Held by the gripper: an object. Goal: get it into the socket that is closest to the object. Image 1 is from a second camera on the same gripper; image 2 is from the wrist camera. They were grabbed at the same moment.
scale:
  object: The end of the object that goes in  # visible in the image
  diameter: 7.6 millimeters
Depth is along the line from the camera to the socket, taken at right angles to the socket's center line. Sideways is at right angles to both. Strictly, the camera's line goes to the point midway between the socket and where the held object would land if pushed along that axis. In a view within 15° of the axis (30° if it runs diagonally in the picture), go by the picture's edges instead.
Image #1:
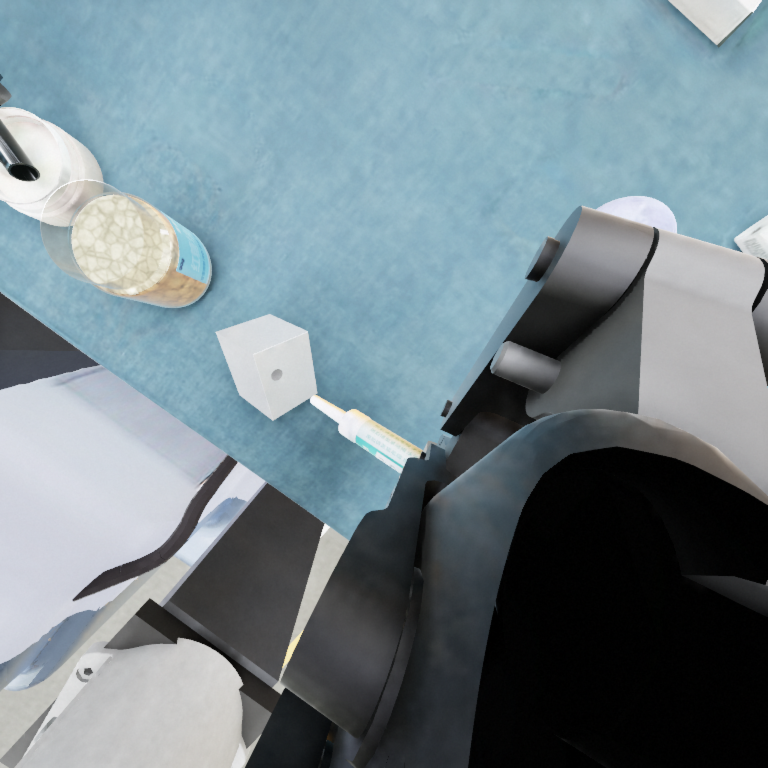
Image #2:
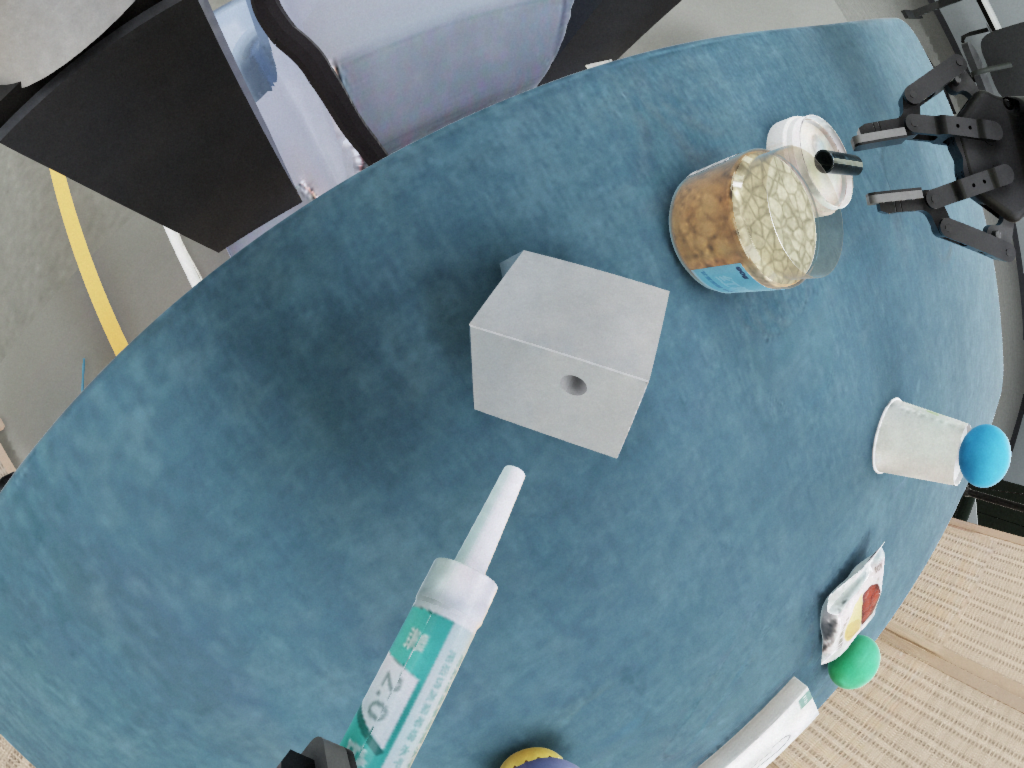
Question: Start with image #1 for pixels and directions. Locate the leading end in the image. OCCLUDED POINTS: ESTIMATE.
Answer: [313, 399]
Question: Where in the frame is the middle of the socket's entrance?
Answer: [276, 374]
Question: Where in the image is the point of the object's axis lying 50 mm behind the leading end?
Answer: [375, 438]
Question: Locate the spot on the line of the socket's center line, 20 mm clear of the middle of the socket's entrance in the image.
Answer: [296, 386]
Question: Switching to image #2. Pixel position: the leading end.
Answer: [514, 472]
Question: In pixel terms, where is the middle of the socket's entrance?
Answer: [573, 385]
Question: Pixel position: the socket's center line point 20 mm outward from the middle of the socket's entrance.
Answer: [551, 437]
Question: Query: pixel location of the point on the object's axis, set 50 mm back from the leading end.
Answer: [428, 650]
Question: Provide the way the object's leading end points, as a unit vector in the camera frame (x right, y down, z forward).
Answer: [0.37, -0.69, 0.62]
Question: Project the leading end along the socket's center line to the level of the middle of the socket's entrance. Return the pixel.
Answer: [554, 386]
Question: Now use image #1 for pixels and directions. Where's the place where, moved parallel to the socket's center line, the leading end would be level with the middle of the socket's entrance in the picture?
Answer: [282, 379]
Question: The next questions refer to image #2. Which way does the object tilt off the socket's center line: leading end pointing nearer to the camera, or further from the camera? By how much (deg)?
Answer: Further, 1°
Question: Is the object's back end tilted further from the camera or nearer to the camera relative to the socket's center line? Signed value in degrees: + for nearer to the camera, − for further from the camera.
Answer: 1
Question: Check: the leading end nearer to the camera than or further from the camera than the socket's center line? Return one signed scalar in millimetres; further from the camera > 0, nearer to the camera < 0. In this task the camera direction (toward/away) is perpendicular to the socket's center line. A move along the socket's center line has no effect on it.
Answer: 3.8
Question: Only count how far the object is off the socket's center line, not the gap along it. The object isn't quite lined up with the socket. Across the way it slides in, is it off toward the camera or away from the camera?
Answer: away
